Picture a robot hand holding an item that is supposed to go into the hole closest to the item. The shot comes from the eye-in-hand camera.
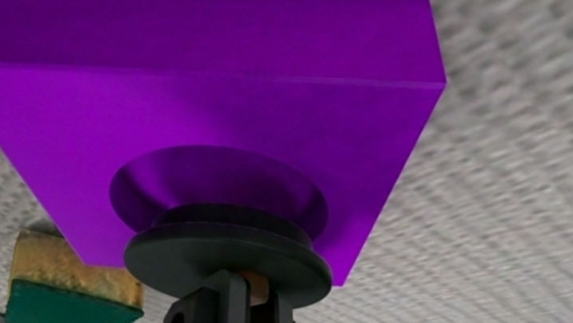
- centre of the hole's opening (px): (217, 214)
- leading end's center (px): (230, 241)
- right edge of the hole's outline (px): (324, 227)
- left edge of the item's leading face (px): (151, 230)
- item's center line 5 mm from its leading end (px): (228, 257)
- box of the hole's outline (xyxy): [109, 145, 327, 260]
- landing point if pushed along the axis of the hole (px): (232, 229)

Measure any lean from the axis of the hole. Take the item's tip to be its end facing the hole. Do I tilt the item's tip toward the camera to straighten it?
No.

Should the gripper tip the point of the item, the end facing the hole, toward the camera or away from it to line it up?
Away from it

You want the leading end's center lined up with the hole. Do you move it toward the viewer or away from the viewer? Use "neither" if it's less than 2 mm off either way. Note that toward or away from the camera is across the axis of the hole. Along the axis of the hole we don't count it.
toward

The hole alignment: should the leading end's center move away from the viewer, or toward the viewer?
toward
